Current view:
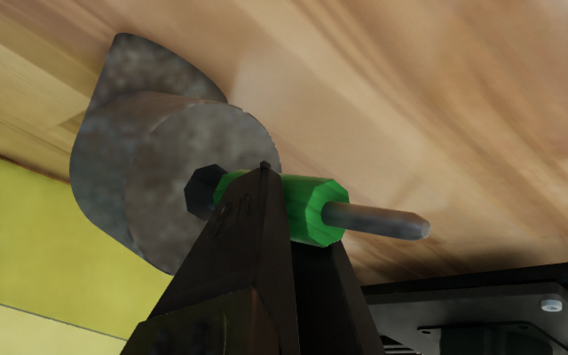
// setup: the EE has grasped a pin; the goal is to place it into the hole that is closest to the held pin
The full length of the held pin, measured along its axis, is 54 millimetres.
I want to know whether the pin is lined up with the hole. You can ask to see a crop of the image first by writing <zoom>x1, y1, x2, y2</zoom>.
<zoom>40, 15, 380, 355</zoom>
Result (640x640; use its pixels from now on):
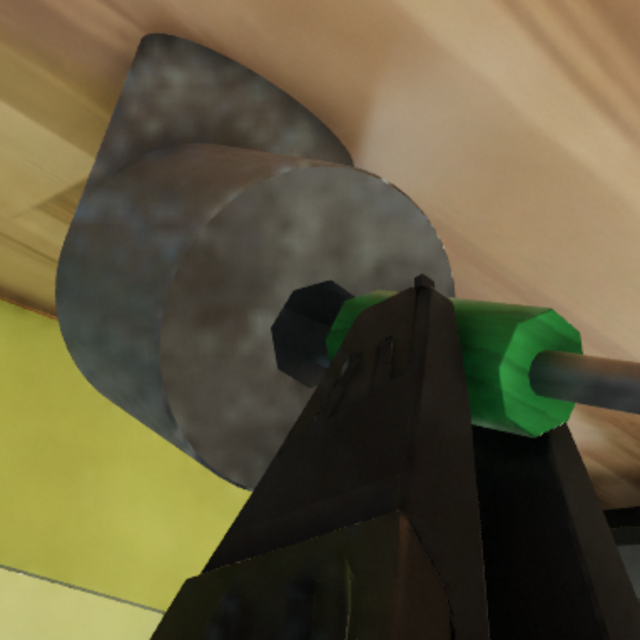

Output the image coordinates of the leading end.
(368, 344)

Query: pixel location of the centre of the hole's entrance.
(319, 334)

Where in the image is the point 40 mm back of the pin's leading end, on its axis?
(612, 384)

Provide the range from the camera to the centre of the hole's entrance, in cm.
16.6 cm

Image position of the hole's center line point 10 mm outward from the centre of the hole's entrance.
(356, 348)

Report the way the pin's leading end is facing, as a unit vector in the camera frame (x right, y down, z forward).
[-0.67, -0.08, 0.74]

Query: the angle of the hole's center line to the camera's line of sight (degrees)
31 deg

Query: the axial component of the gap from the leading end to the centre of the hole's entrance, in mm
18.2 mm

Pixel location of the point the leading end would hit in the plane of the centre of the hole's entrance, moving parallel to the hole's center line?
(300, 318)

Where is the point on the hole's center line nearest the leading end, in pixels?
(388, 361)

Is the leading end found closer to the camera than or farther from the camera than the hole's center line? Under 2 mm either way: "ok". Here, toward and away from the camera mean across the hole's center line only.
Closer

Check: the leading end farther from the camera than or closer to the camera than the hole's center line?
Closer

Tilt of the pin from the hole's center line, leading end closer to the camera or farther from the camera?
Closer

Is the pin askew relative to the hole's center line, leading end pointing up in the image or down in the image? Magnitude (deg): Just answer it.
Down, 7 deg

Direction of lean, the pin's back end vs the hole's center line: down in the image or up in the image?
Up
